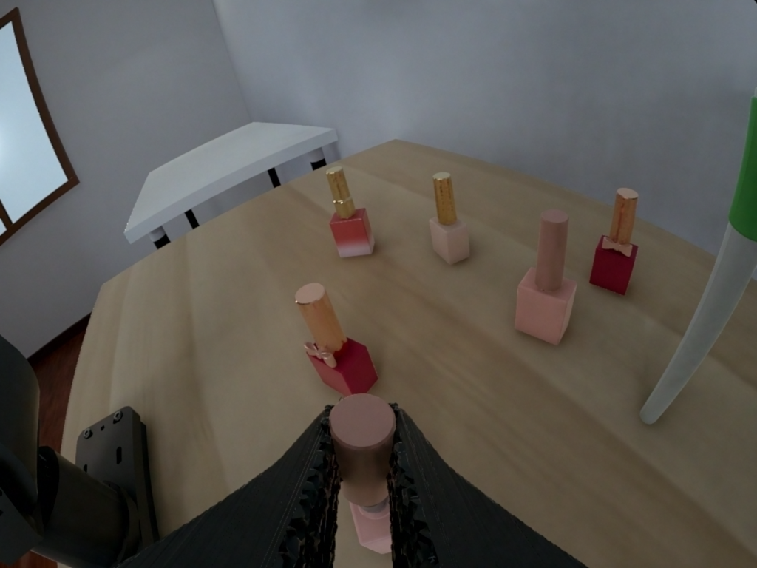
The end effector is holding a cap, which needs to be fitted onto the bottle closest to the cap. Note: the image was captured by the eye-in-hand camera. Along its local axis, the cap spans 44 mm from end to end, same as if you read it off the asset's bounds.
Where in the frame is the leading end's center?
(365, 482)

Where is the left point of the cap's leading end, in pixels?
(339, 481)

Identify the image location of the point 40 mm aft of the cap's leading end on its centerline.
(362, 427)

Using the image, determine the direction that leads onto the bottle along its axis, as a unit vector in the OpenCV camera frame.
[0.21, 0.76, 0.61]

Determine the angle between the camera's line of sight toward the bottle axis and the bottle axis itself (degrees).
21°

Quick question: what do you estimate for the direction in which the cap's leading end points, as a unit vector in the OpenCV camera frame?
[-0.01, 0.80, 0.61]

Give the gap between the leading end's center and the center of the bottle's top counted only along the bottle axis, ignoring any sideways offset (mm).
13 mm

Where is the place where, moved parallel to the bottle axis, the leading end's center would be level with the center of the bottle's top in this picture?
(374, 492)

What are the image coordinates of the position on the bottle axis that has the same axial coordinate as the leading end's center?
(360, 485)

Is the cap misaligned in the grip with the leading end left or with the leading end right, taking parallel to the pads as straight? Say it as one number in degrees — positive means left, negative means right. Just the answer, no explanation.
-1

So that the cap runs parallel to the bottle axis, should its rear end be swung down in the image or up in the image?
down

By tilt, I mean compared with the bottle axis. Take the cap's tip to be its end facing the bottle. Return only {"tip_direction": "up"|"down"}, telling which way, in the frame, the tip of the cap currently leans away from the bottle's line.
{"tip_direction": "down"}

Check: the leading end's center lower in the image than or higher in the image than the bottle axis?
higher

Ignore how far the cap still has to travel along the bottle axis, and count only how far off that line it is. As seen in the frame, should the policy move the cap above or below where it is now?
Below

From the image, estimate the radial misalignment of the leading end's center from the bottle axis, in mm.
2 mm
